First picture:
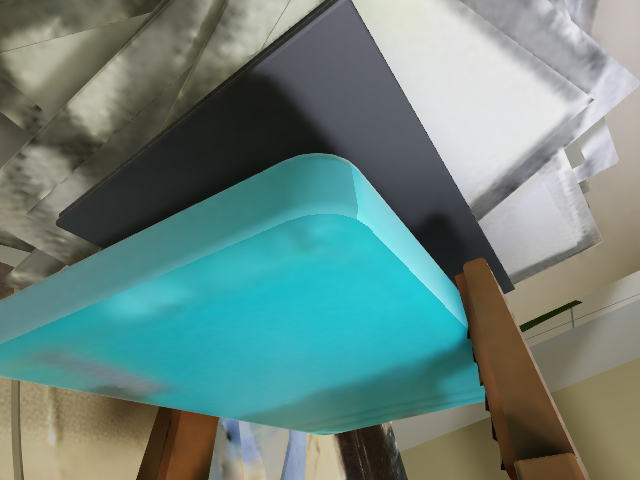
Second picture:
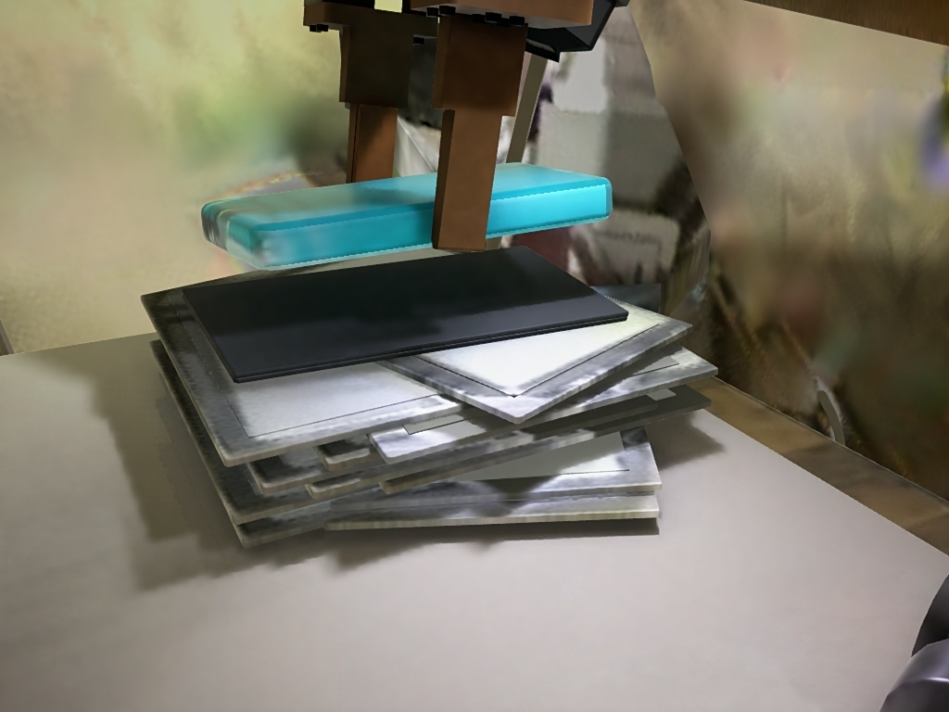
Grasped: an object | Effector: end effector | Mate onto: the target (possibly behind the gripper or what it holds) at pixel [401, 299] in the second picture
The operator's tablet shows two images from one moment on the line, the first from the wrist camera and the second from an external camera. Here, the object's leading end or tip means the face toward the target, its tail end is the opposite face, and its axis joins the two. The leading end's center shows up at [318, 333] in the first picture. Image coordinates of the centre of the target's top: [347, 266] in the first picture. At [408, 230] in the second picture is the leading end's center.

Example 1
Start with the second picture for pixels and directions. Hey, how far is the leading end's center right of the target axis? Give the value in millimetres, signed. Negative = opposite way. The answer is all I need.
3

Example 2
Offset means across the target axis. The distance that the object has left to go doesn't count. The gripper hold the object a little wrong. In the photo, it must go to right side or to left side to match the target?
Left side
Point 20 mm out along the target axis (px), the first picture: [368, 334]
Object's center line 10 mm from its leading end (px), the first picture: [322, 377]

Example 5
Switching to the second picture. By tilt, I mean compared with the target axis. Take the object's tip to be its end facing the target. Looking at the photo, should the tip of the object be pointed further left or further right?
It should be pointed further left.

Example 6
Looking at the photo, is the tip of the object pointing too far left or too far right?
It's pointing too far right.
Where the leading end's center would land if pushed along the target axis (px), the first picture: [304, 273]
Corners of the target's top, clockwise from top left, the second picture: [179, 288], [525, 243], [631, 311], [232, 374]

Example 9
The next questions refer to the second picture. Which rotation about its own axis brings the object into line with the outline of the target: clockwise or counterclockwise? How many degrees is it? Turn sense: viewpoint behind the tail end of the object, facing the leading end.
Clockwise, 0.3 deg

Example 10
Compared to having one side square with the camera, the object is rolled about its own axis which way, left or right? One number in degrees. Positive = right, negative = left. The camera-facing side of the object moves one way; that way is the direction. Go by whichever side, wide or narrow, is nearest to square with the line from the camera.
20.3
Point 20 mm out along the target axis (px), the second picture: [400, 233]
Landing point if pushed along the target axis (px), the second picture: [409, 286]

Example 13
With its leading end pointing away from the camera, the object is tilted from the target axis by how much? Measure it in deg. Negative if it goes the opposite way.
-7.9
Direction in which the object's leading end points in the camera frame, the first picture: [-0.09, -0.83, 0.56]

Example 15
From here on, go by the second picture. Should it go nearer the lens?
Yes
